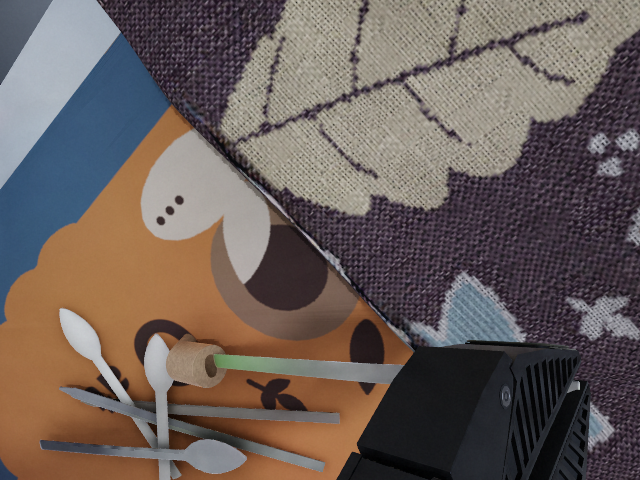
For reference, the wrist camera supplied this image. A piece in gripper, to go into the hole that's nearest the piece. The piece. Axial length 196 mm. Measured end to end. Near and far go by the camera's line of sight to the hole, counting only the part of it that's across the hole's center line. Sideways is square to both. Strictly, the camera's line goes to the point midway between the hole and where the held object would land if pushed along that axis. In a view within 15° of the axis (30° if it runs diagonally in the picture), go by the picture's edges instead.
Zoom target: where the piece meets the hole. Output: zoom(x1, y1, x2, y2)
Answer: zoom(170, 310, 270, 410)
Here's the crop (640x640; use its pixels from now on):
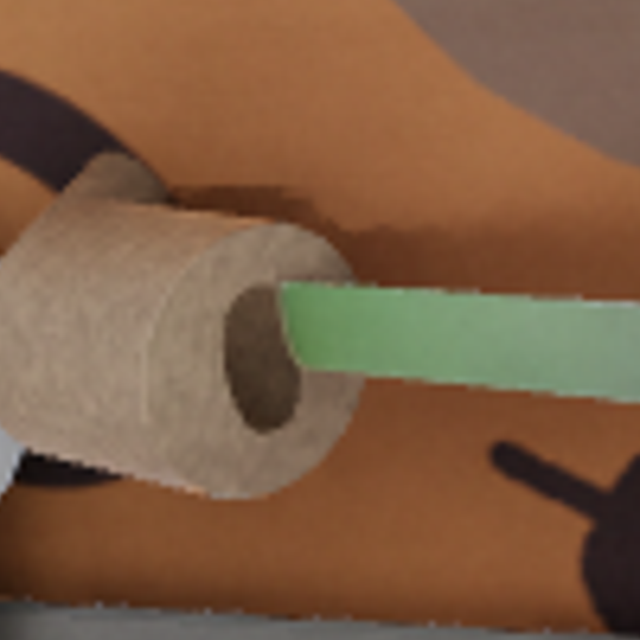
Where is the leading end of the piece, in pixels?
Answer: (292, 324)
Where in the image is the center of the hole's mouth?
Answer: (261, 359)
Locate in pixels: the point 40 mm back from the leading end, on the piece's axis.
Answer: (554, 342)
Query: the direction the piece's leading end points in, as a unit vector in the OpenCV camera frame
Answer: [-0.73, 0.15, 0.67]
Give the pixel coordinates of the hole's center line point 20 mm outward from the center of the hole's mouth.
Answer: (385, 382)
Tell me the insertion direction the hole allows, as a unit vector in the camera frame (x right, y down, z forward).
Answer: [-0.75, 0.09, 0.66]
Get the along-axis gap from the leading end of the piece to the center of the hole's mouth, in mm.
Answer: 6.6 mm
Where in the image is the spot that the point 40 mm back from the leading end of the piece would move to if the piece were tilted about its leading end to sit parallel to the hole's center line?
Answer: (563, 370)
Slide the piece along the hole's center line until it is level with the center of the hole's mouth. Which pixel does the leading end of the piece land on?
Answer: (253, 318)
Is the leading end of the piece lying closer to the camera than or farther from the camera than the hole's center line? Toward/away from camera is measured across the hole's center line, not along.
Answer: Closer
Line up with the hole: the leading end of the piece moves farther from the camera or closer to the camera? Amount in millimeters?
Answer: Farther, 2.0 mm
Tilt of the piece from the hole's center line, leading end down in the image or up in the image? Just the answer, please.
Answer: Down
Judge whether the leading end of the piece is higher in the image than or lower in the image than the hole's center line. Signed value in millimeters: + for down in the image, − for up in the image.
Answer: -3.7
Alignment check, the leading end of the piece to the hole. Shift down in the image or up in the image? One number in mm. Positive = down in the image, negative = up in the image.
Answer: 3.7
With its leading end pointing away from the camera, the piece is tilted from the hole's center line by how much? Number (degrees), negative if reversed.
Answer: 2
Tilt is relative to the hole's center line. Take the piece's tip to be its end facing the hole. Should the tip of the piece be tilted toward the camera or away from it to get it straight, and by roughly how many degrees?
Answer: Toward the camera, 2°
